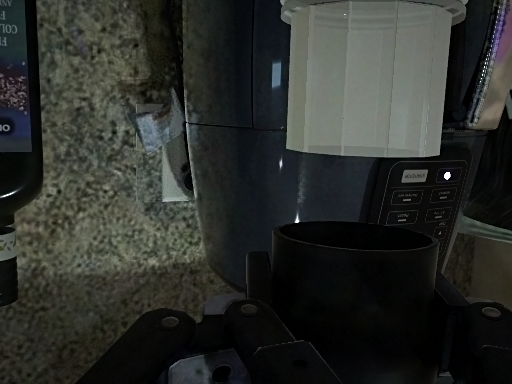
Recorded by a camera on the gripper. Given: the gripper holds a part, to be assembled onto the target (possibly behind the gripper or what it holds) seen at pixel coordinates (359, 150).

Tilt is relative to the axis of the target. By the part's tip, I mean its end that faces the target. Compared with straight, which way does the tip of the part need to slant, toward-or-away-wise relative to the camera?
Toward the camera
